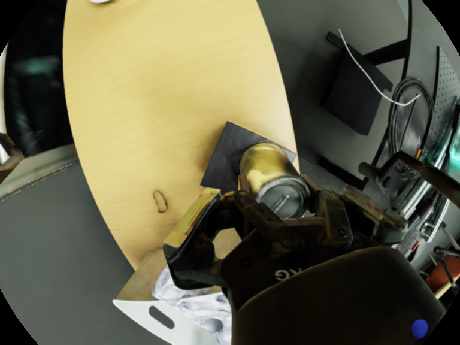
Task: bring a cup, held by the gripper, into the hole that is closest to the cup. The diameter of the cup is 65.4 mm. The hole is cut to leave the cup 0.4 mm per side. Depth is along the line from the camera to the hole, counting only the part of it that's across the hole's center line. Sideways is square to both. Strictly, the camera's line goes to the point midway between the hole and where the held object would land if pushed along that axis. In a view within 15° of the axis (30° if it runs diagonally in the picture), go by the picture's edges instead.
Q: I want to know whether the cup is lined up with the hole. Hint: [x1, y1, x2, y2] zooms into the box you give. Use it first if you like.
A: [190, 120, 310, 240]
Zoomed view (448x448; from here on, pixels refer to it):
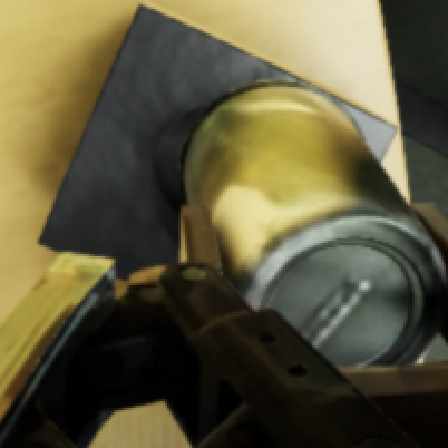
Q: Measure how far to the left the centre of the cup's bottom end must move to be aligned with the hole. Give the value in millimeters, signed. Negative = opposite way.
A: 14.2
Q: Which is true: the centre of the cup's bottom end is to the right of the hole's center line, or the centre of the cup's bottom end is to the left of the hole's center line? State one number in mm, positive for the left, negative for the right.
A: -14.2
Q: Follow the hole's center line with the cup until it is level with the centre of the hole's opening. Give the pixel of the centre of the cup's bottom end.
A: [267, 157]
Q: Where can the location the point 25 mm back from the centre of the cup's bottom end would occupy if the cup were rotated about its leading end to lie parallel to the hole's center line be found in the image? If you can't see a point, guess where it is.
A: [287, 196]
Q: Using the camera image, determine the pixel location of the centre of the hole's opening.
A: [236, 184]
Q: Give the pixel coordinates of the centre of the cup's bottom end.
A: [276, 174]
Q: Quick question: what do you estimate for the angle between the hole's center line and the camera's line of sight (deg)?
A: 17
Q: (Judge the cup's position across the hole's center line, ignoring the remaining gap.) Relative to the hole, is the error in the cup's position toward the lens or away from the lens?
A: Toward the lens
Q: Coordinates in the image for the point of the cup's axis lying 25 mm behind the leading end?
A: [289, 200]
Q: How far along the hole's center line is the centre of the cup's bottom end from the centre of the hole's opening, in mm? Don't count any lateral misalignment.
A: Unclear from this far: probably 12 to 37 mm. A closer look would help.
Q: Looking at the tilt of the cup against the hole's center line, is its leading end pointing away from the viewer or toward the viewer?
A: toward
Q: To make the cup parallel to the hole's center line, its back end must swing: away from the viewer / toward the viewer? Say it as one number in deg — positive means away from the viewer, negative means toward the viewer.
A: -3
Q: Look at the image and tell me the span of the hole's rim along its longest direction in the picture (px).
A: 175
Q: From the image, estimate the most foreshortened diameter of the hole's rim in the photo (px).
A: 166
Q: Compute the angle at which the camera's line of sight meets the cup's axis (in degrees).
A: 21
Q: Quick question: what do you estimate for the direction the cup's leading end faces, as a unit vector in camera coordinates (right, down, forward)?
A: [0.02, -0.35, 0.94]
